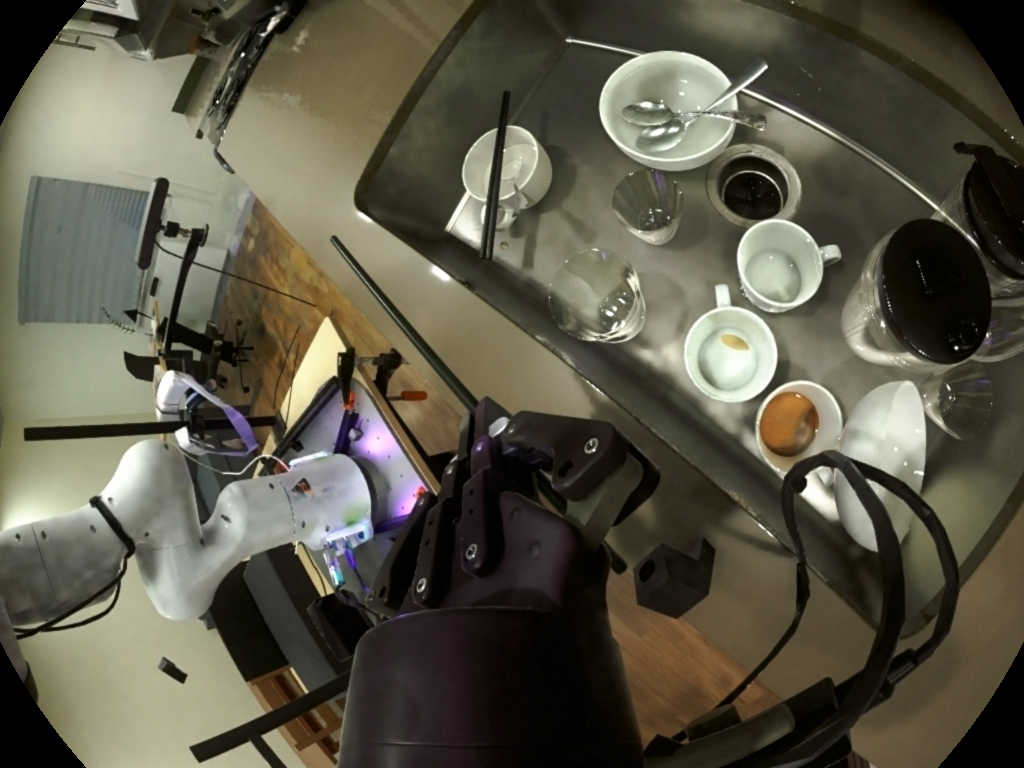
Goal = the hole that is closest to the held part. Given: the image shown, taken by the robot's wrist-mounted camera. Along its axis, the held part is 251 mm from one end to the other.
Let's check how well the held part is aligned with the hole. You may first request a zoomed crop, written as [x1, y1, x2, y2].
[580, 530, 680, 630]
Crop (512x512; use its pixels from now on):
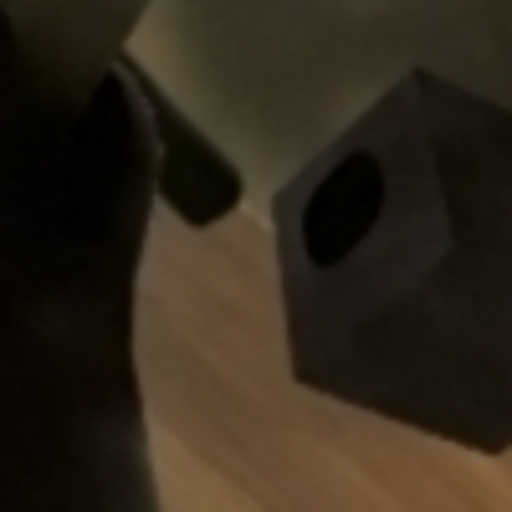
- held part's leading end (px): (220, 205)
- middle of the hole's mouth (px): (342, 208)
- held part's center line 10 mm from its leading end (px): (166, 147)
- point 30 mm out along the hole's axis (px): (132, 111)
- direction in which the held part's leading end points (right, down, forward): [0.66, 0.75, -0.03]
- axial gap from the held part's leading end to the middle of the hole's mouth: 14.4 mm
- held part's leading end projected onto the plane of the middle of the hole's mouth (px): (319, 248)
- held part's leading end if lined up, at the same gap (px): (244, 163)
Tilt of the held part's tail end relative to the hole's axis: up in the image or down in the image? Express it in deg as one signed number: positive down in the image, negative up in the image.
-19
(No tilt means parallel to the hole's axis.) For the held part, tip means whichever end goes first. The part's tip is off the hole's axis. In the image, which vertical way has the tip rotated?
Down
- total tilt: 19 degrees
